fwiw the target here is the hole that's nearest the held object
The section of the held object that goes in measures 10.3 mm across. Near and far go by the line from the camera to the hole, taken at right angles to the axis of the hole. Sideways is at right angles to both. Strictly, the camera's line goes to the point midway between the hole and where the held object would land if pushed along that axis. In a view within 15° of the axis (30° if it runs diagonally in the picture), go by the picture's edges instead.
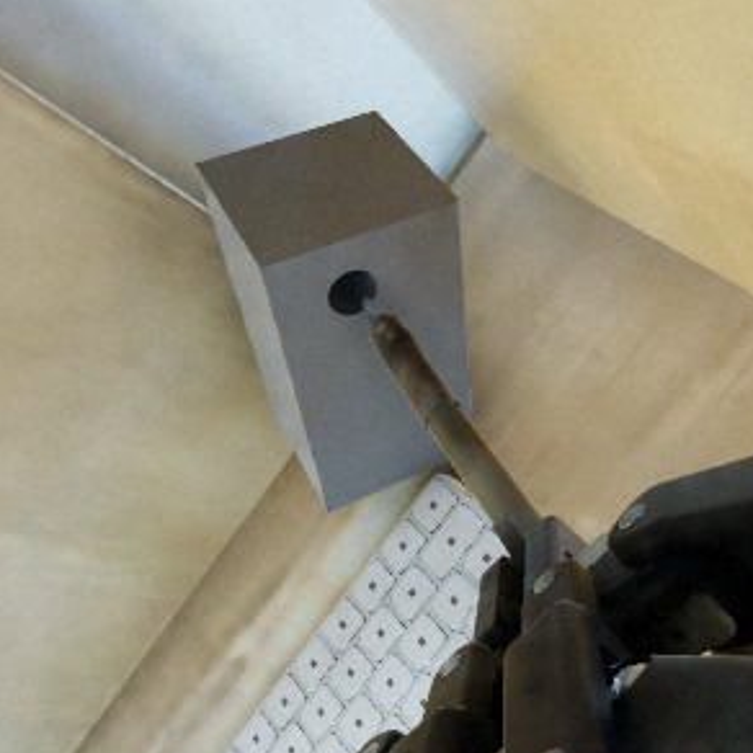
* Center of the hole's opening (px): (353, 293)
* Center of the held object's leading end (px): (365, 301)
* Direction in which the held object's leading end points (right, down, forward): [-0.47, -0.68, 0.56]
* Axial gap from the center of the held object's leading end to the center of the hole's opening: 10.3 mm
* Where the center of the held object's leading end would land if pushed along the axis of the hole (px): (351, 280)
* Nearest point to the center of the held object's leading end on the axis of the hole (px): (367, 313)
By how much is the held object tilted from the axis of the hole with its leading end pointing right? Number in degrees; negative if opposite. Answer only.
+1
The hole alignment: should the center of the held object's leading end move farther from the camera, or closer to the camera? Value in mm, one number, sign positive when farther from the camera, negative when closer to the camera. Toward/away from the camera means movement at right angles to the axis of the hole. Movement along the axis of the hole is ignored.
+4.0
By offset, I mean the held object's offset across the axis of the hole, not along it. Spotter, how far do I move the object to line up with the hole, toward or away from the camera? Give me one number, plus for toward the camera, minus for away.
-4.0 mm
